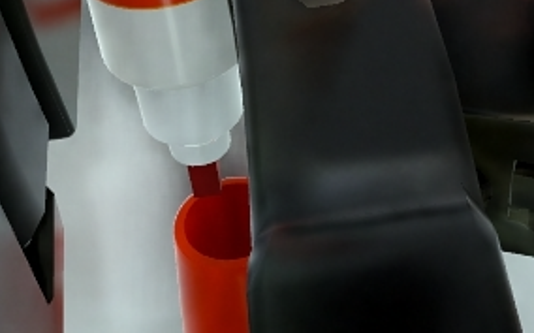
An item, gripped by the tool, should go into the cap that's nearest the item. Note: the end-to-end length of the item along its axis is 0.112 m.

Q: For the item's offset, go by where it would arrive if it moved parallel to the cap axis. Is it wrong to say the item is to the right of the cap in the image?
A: Yes

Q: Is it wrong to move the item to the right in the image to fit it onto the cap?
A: No

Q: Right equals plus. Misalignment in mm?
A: -2.2 mm

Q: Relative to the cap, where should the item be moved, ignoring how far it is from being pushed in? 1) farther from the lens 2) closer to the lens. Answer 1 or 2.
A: 1

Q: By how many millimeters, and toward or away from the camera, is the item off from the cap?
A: 3.6 mm toward the camera.

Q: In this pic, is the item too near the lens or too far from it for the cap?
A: Too near
